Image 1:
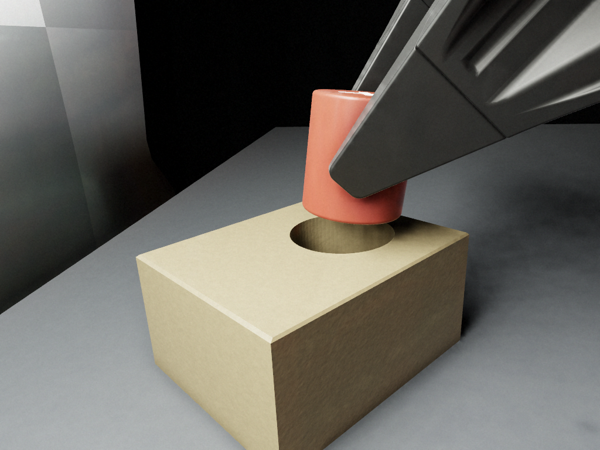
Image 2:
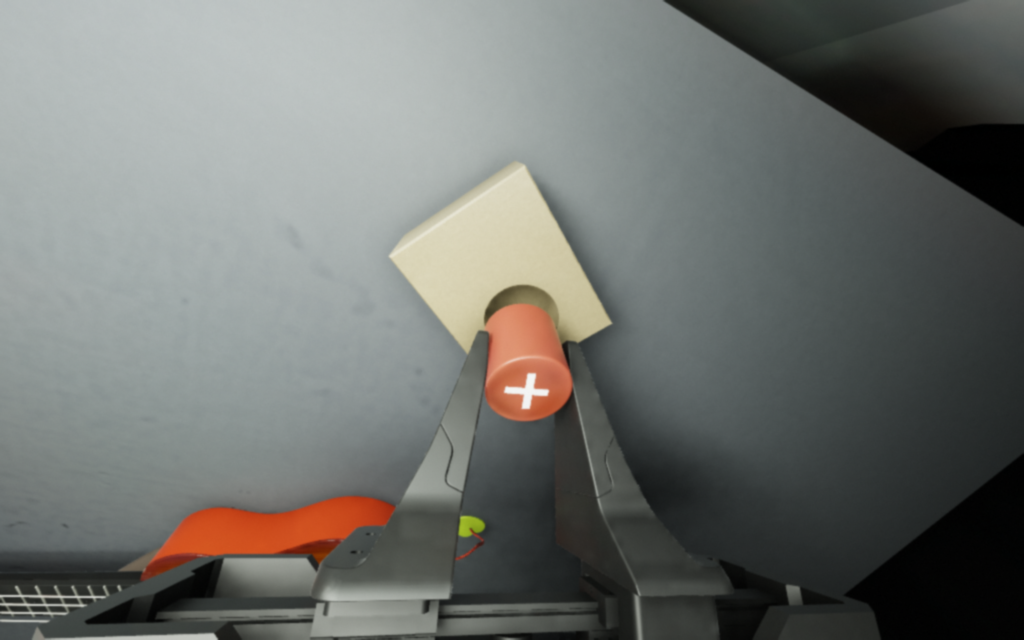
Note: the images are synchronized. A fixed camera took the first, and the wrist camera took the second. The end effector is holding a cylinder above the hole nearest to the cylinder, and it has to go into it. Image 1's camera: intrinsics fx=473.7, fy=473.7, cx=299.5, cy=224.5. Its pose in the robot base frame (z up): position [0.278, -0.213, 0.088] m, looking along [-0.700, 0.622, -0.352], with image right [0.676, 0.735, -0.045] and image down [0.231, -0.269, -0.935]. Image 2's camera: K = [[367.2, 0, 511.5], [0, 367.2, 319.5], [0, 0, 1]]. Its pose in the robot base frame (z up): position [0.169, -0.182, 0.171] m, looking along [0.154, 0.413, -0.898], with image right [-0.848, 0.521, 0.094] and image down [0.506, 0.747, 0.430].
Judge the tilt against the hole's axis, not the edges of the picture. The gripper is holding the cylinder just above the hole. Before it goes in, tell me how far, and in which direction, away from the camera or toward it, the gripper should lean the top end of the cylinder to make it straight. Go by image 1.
2.4 degrees, toward the camera
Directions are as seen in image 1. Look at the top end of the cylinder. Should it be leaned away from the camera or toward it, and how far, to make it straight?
Toward the camera, 2.4 degrees
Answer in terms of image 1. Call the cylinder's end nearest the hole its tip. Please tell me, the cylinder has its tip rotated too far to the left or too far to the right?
Too far to the left.
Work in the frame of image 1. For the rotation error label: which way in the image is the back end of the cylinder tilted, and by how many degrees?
Right, 6.6°
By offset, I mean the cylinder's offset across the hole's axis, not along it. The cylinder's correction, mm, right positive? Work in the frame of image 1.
-2.9 mm
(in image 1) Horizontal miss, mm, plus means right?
2.9 mm
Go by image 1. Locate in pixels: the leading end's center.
(351, 209)
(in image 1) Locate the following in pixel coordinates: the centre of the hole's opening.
(341, 232)
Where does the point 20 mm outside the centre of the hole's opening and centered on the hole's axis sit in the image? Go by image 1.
(340, 165)
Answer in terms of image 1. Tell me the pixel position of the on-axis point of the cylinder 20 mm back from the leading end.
(359, 139)
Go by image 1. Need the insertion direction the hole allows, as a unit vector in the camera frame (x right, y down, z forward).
[0.04, 0.94, 0.35]
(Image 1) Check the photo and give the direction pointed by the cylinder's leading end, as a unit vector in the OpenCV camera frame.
[-0.07, 0.94, 0.32]
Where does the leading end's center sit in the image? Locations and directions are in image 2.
(519, 333)
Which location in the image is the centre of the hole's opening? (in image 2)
(521, 320)
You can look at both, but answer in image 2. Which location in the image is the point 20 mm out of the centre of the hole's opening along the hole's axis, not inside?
(528, 343)
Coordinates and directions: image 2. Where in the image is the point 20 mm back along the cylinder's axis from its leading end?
(526, 366)
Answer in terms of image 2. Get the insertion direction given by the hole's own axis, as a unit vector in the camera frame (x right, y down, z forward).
[-0.09, -0.43, 0.90]
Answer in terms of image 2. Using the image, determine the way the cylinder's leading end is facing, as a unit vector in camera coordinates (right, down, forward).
[-0.10, -0.54, 0.84]
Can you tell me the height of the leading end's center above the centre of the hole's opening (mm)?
7.3 mm
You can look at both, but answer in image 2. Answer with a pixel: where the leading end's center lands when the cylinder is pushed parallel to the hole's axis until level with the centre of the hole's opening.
(517, 325)
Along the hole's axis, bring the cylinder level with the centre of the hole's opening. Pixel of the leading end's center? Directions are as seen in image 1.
(351, 233)
